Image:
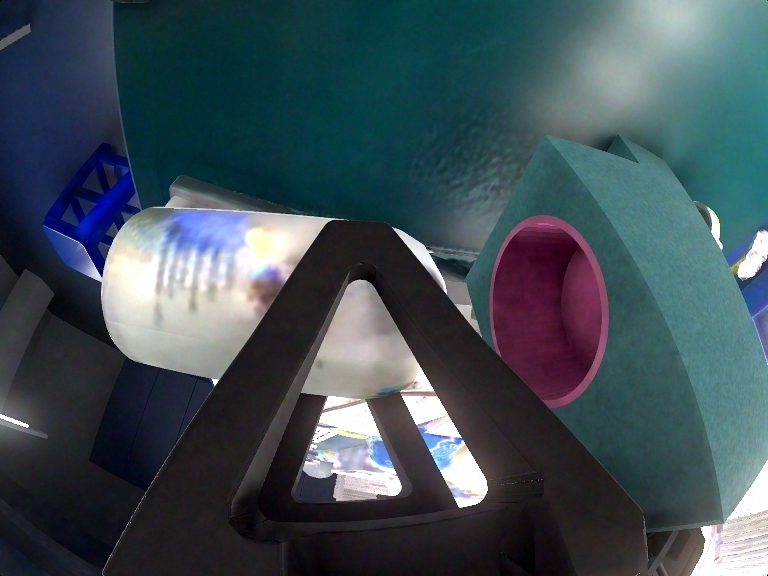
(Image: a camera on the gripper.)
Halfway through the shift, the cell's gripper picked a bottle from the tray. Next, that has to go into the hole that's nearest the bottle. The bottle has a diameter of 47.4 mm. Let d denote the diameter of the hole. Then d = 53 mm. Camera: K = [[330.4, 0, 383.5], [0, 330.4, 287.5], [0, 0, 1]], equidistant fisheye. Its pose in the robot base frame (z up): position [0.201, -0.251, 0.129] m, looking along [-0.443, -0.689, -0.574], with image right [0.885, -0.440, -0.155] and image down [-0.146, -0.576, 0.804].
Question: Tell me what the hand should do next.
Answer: Swing the bottle's rear end 9° toward the bottom of the picture and 6° to the near side, pivoting on its leading end. Shift the bottle 5.3 mm to the near side. Then push it straight in.
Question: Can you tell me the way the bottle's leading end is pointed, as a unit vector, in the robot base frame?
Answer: [0.82, -0.56, -0.12]
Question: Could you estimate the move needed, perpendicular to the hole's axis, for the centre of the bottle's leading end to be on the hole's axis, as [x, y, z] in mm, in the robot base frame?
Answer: [3.3, 3.6, 2.0]
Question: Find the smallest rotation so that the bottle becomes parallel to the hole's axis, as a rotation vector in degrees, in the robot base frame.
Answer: [6, 9, -1]
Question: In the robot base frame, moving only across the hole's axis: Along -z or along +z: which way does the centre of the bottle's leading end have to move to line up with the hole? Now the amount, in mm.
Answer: +z, 2.0 mm
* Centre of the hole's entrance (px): (536, 312)
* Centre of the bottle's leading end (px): (457, 319)
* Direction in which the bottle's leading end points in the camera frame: [0.99, 0.11, 0.09]
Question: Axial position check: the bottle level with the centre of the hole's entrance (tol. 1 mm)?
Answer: No
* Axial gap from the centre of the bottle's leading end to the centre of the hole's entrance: 24.1 mm
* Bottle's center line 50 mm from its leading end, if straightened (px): (274, 329)
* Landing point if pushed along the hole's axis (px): (526, 314)
